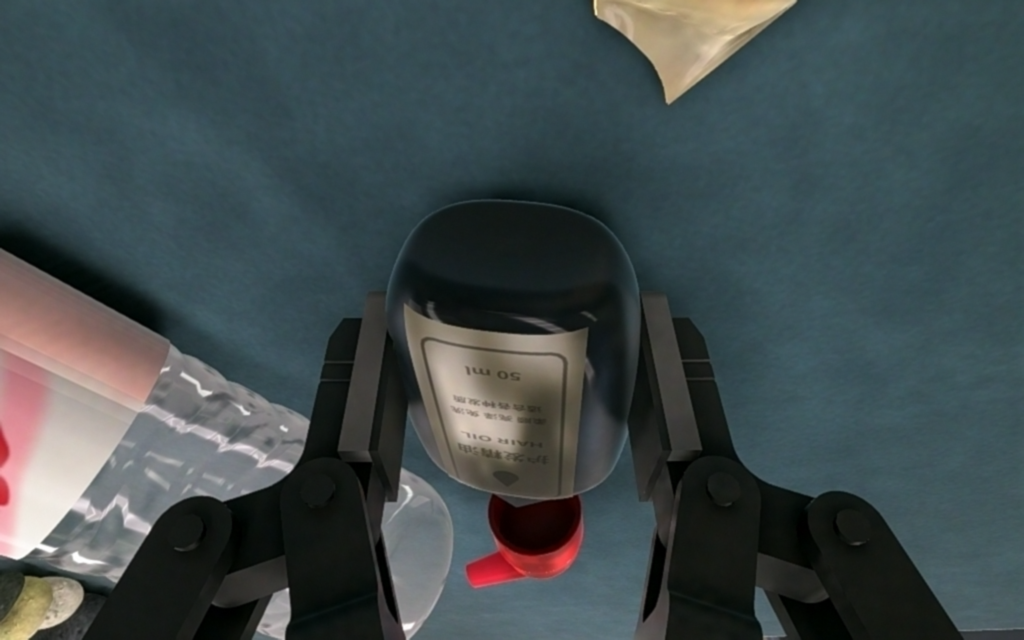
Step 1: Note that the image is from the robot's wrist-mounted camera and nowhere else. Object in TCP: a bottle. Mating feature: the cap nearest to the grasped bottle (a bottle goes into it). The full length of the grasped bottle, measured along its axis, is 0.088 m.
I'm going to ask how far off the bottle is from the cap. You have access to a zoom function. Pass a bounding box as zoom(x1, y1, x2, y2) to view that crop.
zoom(370, 220, 790, 640)
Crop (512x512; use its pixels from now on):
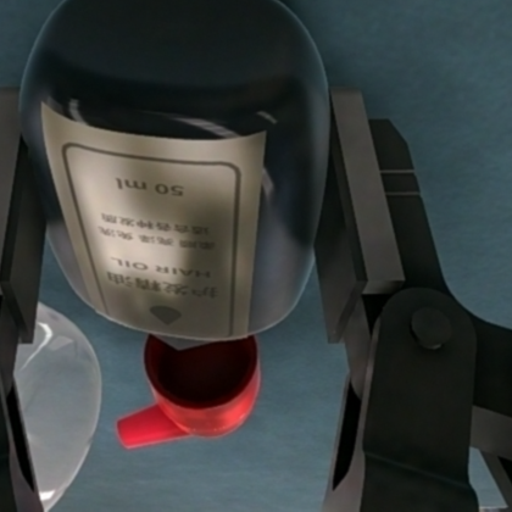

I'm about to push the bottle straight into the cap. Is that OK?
No. Tilt the bottle's back end 4° to the left and 5° further from the camera, pivoting on its leading end. Move the bottle 2 mm further from the camera. Then push it straight in.

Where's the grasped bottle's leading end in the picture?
(187, 296)

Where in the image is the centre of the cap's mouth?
(200, 351)

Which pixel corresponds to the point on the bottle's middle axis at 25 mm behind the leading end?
(184, 246)

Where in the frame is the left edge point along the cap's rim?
(150, 363)

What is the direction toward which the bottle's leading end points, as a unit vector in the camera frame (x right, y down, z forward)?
[0.05, 0.60, 0.80]

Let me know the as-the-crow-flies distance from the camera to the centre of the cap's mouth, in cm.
21.1 cm

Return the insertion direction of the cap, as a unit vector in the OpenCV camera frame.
[0.12, 0.66, 0.74]

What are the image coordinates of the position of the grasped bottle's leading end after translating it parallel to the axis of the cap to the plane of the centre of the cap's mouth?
(201, 357)
